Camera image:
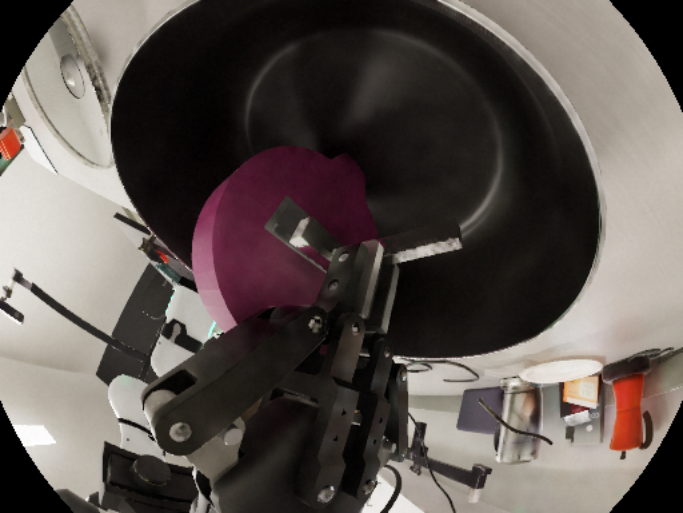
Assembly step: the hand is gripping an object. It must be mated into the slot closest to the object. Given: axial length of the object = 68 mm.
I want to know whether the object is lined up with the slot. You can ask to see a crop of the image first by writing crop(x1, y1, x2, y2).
crop(200, 130, 470, 400)
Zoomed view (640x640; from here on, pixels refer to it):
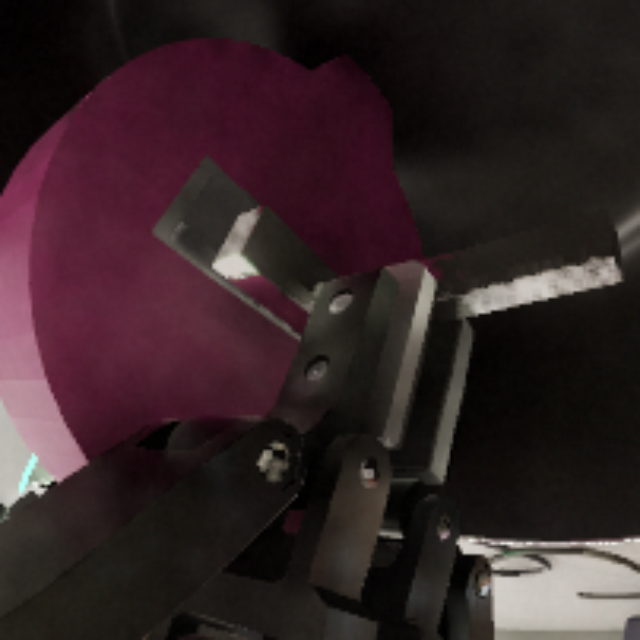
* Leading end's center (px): (309, 316)
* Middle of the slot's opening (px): (288, 287)
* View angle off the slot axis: 45.5 deg
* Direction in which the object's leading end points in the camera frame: [-0.79, 0.24, 0.56]
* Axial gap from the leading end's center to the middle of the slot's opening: 5 mm
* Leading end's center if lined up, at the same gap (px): (303, 284)
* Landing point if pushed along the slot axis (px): (294, 318)
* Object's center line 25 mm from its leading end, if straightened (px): (401, 302)

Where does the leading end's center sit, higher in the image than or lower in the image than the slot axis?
Lower

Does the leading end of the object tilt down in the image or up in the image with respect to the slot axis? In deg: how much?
5.9 deg down

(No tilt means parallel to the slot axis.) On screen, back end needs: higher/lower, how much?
Lower, 5.9°

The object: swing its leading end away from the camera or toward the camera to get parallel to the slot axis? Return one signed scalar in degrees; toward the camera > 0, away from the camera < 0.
-5.9

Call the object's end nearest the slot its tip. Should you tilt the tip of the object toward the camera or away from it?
away
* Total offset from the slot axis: 7 mm
